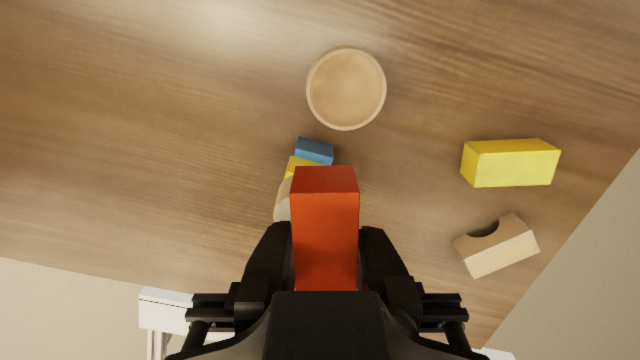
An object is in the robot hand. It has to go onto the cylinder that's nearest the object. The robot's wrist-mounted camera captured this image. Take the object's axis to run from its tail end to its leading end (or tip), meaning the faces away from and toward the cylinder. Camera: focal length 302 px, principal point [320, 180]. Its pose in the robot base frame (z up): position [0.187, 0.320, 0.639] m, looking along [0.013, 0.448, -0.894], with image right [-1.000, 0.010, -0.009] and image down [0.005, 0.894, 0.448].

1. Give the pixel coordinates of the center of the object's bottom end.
[325, 217]
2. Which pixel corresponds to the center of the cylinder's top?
[297, 217]
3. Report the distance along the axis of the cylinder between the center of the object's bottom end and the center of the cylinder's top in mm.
16.5 mm
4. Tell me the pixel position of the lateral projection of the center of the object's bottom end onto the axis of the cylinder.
[295, 234]
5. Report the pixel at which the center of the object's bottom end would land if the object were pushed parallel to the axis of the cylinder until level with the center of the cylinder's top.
[325, 202]
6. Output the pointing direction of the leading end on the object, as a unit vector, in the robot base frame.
[0.01, 0.03, -1.00]
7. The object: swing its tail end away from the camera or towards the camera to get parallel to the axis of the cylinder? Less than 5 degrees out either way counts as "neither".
neither
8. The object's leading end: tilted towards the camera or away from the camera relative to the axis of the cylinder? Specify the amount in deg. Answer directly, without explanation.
1 degree away
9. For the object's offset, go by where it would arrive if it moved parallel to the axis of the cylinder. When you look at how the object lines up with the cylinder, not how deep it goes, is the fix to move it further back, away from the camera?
Yes
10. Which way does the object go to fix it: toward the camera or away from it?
Away from the camera, 12.1 mm.
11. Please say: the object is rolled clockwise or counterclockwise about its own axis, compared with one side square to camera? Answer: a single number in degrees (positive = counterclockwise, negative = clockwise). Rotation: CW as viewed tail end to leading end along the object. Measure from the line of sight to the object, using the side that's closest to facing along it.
-1
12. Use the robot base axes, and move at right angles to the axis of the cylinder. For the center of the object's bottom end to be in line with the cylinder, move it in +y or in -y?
+y
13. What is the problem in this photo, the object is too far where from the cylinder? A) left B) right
B
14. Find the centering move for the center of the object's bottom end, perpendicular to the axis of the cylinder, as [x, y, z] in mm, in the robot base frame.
[16.6, 10.8, 0.0]
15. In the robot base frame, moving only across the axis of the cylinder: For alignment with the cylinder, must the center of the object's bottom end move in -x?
no
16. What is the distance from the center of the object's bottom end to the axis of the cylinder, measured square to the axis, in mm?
19.8
